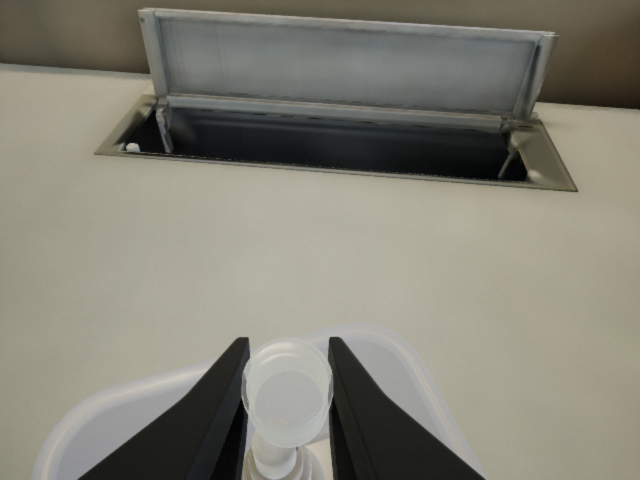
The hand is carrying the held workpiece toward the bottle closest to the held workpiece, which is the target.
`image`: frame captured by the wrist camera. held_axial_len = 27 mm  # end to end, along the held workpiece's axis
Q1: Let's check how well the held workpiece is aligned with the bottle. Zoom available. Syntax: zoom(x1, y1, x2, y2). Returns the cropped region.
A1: zoom(190, 260, 410, 480)
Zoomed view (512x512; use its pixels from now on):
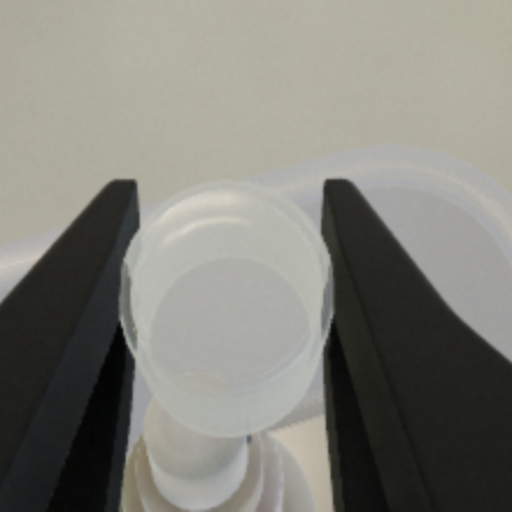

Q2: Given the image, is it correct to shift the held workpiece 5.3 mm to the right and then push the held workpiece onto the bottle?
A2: Not yet. That move goes the wrong way. Swing the held workpiece's rear end 13° further from the camera, pivoting on its lower end. Shift the held workpiece 5.3 mm to the left. Then slide it straight on.
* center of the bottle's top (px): (194, 420)
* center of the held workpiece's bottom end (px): (230, 339)
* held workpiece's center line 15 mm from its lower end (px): (228, 310)
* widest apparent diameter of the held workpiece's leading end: 190 px
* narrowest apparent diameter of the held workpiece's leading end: 179 px
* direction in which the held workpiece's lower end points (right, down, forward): [-0.05, 0.53, 0.85]
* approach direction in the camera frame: [-0.03, 0.71, 0.70]
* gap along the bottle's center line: 18.8 mm
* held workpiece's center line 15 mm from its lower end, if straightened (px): (227, 278)
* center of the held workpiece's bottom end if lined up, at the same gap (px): (187, 359)
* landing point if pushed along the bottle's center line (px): (234, 401)
